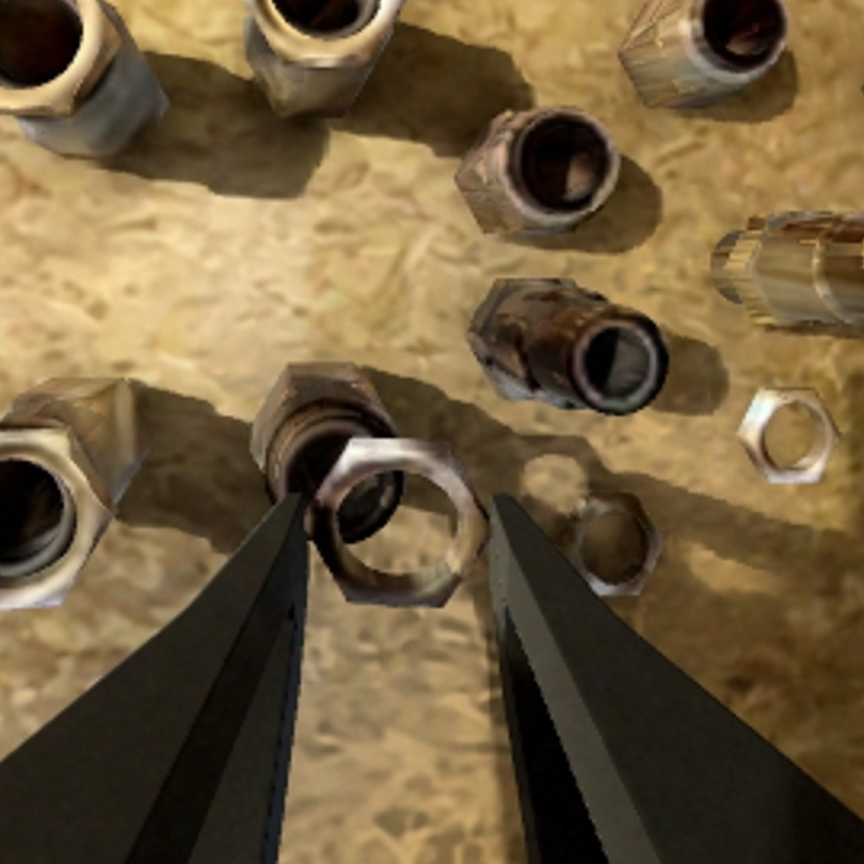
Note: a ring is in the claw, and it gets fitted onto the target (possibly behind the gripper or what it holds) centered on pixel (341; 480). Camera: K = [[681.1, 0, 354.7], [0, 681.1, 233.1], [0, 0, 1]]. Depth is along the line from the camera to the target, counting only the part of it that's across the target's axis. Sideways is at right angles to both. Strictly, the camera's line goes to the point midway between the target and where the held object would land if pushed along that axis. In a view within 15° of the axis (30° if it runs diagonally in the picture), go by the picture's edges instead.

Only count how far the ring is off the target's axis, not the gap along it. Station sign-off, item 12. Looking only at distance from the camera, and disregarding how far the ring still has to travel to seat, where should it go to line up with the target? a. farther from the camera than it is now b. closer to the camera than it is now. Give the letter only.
b
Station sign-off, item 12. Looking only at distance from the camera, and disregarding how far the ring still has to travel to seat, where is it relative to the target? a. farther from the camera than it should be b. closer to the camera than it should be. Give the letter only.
a
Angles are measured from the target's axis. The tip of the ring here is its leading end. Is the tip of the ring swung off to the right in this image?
Yes.
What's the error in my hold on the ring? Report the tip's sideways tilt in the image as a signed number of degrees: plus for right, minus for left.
14°
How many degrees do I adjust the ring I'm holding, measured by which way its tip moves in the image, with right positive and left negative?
-14°
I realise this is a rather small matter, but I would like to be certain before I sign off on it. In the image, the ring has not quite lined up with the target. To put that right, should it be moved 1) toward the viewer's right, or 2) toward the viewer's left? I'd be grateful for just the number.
2
